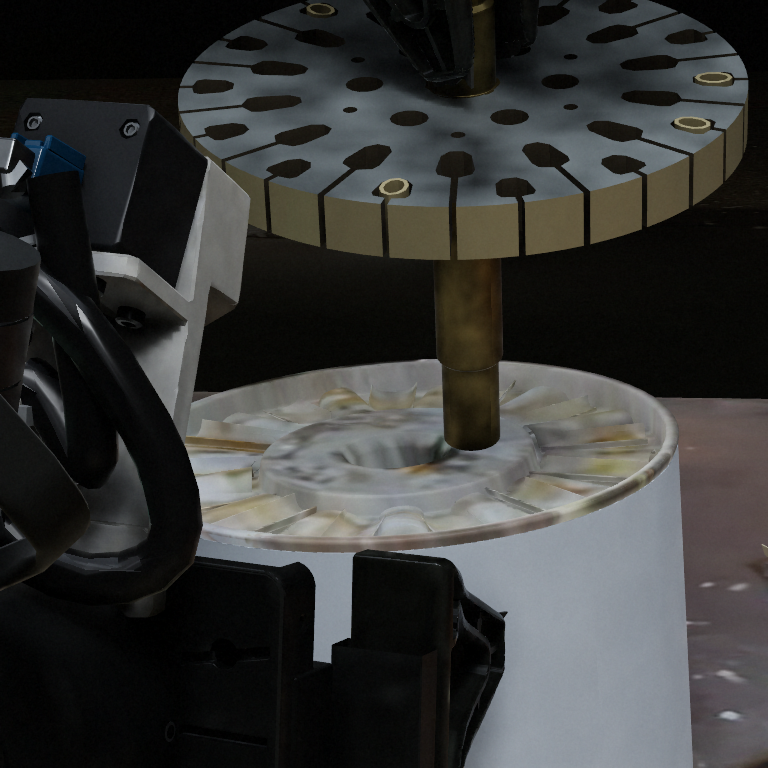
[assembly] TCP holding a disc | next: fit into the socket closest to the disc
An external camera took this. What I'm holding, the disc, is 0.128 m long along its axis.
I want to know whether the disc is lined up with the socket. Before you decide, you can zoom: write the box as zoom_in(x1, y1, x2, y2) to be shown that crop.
zoom_in(220, 130, 690, 600)
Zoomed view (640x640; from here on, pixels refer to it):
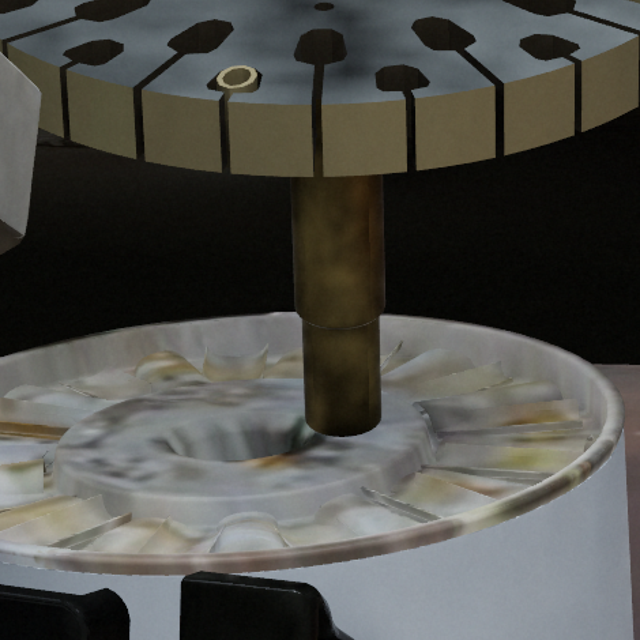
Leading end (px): [343, 418]
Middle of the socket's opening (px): [240, 435]
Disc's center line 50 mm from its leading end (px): [335, 158]
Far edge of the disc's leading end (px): [341, 399]
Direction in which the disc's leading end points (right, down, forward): [0.04, 0.87, 0.48]
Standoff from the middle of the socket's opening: 0.0022 m
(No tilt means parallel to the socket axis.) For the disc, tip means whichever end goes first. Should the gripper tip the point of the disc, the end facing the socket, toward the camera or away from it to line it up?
Toward the camera
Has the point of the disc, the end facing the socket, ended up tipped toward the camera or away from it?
Away from it
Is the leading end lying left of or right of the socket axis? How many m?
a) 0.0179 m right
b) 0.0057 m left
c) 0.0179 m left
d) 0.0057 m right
a
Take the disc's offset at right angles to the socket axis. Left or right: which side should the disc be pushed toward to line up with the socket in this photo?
left
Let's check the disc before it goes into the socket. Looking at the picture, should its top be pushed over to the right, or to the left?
Left
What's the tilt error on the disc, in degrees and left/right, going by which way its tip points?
1.8° left
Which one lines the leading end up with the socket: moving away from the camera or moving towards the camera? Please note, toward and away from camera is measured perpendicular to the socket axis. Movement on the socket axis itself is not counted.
Away
